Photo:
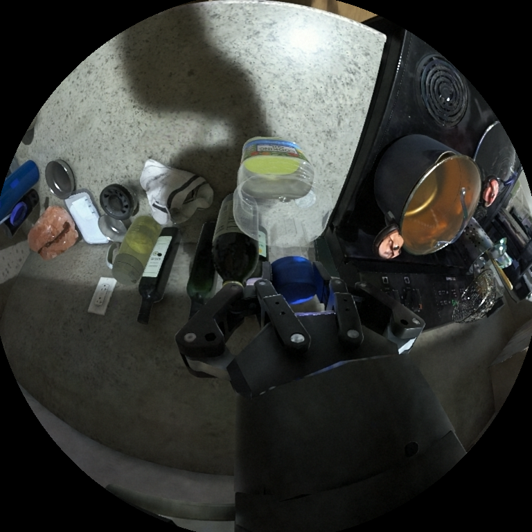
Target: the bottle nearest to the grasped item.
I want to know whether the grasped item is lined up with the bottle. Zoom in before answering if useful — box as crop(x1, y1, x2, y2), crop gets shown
crop(260, 200, 360, 300)
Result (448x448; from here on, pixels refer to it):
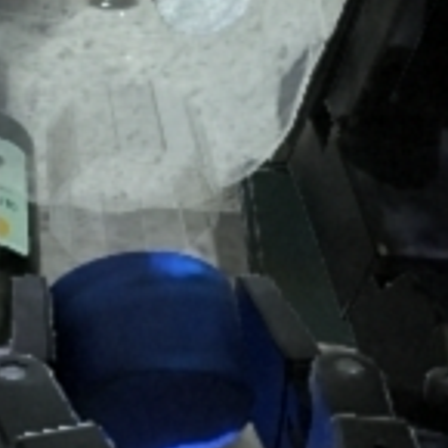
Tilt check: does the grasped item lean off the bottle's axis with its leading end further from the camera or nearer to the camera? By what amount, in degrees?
nearer, 2 degrees
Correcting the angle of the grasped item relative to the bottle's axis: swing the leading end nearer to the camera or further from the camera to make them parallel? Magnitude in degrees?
further, 2 degrees
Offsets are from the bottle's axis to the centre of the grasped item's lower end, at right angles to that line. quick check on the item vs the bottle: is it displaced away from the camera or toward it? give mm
away from the camera, 13.4 mm
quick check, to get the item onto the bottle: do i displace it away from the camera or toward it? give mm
toward the camera, 13.4 mm
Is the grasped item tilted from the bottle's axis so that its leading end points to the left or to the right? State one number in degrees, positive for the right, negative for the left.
1
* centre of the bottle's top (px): (136, 213)
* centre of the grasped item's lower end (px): (135, 310)
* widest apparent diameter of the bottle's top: 173 px
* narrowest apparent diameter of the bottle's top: 118 px
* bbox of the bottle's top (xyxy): [50, 148, 221, 269]
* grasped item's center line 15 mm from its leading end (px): (143, 373)
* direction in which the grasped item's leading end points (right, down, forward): [-0.03, -0.81, 0.58]
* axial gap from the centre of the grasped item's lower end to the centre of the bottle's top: 14.6 mm
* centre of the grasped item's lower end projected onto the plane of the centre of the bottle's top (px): (128, 256)
